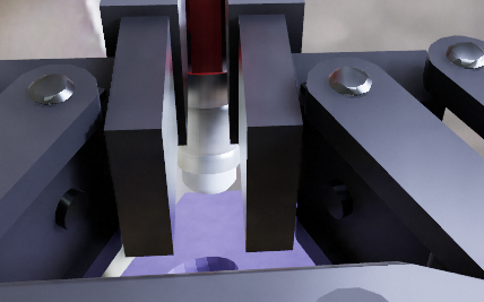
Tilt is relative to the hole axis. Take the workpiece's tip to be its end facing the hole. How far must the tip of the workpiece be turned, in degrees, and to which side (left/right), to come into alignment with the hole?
9 degrees, right
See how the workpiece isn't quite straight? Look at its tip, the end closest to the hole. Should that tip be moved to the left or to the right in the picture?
Right
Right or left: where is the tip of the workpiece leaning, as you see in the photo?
left
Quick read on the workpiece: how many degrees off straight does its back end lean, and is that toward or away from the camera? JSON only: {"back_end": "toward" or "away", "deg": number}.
{"back_end": "toward", "deg": 2}
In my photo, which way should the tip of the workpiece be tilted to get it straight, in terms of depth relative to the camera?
Toward the camera
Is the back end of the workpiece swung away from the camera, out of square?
No
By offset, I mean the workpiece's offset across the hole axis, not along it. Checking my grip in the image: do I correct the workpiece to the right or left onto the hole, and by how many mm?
Left, 3.6 mm
